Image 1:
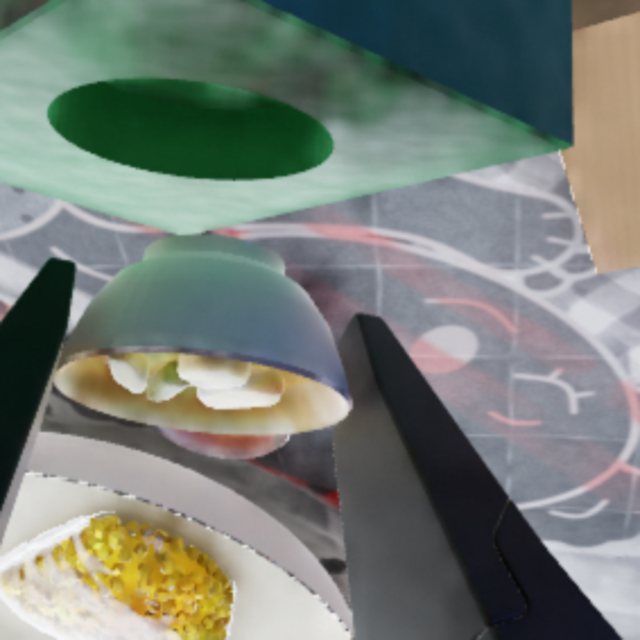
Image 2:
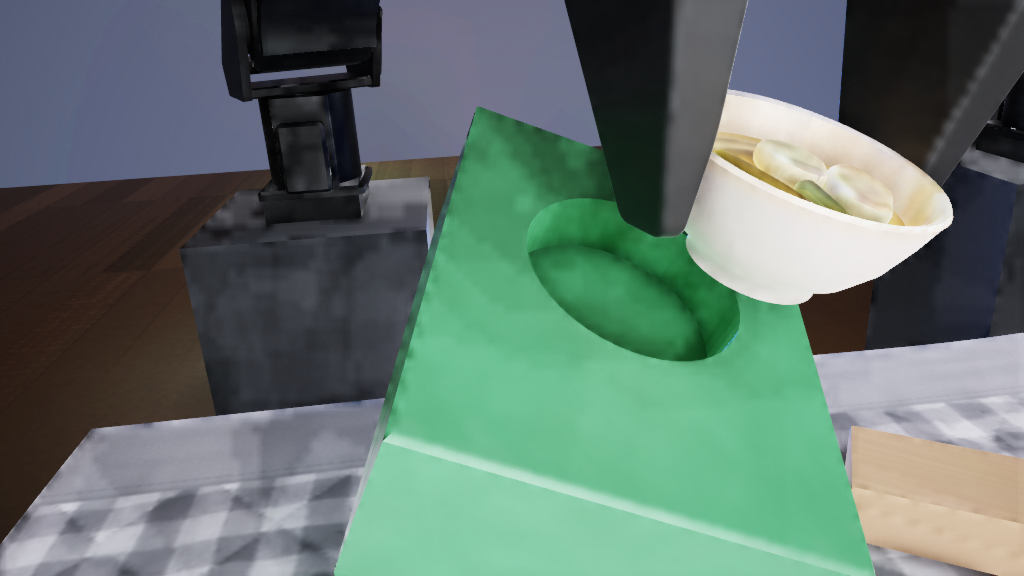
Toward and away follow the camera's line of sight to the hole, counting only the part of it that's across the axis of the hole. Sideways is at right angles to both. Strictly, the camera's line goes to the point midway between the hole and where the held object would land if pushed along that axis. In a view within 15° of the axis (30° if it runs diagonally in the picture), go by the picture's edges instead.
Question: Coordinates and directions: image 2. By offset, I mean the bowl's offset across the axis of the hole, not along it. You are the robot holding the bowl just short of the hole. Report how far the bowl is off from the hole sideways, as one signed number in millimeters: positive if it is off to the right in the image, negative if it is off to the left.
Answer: +14.9 mm
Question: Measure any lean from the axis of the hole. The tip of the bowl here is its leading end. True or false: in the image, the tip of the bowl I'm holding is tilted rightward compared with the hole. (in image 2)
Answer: True
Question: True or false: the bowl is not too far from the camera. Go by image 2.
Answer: True
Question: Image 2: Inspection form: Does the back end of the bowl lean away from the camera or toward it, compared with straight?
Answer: The back end leans 5° away from the camera.
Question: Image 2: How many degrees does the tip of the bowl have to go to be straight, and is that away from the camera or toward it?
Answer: 5°, away from the camera
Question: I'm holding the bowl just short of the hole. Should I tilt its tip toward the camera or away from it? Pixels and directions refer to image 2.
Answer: Away from the camera.
